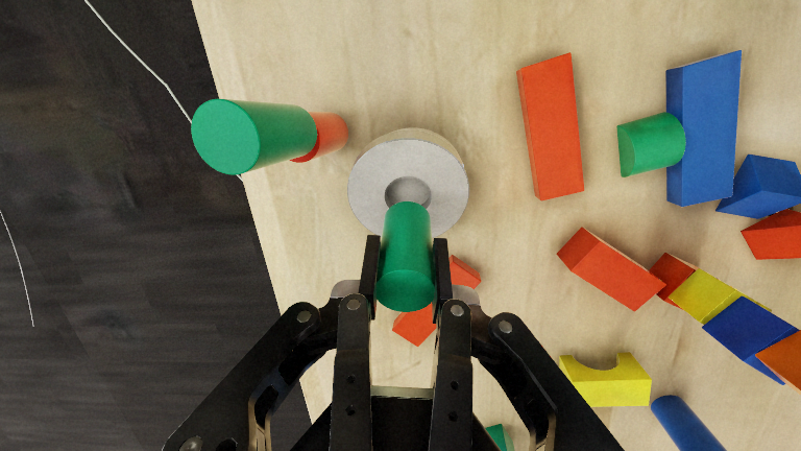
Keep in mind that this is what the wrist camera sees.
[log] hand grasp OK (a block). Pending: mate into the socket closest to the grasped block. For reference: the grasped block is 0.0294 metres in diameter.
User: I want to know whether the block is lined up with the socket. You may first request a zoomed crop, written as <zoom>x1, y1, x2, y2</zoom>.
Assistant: <zoom>330, 130, 510, 310</zoom>
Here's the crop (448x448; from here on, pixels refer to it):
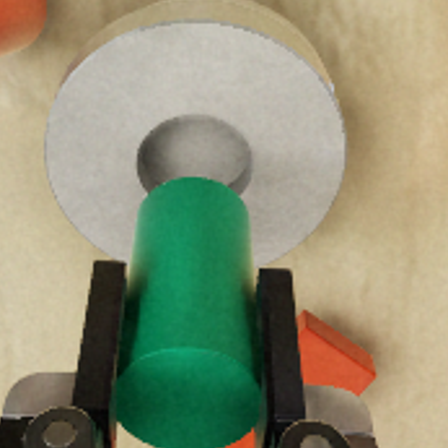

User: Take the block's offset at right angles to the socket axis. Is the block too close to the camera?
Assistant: No.

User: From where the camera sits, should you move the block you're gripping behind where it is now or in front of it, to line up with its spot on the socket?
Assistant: In front

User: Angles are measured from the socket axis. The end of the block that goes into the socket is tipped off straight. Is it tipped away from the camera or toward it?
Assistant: away

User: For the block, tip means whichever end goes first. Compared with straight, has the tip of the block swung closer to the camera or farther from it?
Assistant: farther

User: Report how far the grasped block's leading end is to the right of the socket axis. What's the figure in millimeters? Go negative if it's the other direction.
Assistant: -0.1

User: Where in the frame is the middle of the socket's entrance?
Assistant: (194, 166)

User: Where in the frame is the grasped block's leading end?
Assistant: (193, 225)

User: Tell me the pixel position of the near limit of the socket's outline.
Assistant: (195, 114)

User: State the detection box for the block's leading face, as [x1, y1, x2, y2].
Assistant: [135, 175, 250, 270]

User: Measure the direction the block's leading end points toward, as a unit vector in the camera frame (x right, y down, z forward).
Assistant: [0.04, -0.58, 0.81]

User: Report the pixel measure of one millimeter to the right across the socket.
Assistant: 3.6

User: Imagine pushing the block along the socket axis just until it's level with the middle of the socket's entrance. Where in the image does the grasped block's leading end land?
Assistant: (193, 178)
